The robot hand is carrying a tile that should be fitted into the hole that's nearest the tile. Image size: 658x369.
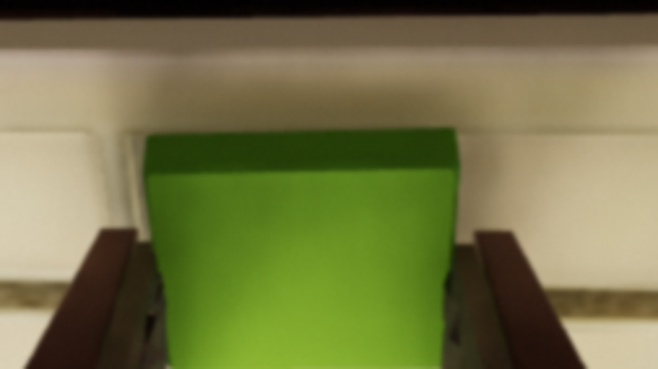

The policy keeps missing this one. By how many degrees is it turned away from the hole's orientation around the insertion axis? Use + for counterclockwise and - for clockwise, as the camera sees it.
2°
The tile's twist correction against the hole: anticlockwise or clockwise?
The twist correction is clockwise.
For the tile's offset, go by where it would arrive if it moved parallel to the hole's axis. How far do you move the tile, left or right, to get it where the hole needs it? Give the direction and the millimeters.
2.7 mm left
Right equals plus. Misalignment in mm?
2.7 mm
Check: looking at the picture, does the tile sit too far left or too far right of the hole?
Too far right
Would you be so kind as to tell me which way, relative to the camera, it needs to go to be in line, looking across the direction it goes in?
Away from the camera
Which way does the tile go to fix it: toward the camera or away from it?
Away from the camera, 4.6 mm.
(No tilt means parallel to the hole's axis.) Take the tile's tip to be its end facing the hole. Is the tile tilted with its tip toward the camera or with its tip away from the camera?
It's tilted 6° with its tip away from the camera.
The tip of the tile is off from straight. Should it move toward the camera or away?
toward
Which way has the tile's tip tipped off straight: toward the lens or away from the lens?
Away from the lens, by 6°.
